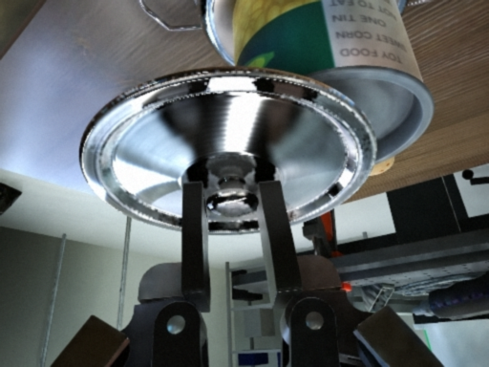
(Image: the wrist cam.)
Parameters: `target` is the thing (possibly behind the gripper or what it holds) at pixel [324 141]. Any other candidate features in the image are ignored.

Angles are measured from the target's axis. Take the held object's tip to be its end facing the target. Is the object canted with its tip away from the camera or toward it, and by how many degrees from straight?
Tip away from the camera, 6°

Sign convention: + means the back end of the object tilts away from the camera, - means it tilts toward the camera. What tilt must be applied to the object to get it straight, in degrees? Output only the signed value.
+6

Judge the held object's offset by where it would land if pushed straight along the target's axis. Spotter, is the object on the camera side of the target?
No

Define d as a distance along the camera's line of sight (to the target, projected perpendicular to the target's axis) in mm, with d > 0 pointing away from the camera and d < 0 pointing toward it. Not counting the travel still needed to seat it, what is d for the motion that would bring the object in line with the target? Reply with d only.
-1.5

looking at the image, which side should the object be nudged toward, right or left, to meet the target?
right
